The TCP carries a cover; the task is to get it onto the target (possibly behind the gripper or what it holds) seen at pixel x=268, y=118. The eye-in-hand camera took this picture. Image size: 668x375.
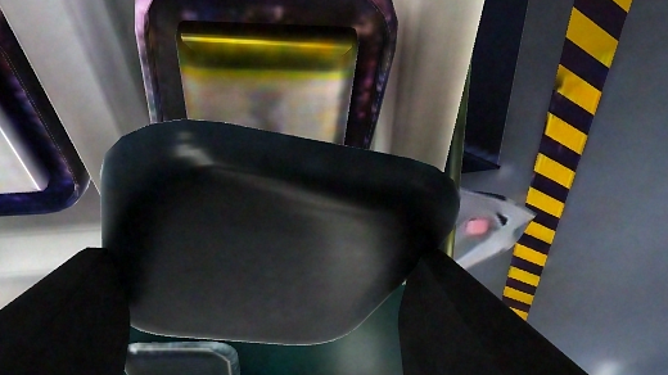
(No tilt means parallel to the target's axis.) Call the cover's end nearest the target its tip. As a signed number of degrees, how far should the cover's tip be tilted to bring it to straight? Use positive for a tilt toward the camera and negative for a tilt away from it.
-6°

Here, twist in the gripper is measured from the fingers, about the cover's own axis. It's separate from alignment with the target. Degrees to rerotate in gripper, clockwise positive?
-14°

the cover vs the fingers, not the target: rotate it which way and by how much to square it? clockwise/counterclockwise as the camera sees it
counterclockwise, 14°

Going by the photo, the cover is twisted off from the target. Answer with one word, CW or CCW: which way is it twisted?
CW

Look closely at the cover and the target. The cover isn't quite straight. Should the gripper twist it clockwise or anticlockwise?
anticlockwise

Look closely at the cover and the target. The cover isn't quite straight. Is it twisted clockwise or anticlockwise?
clockwise
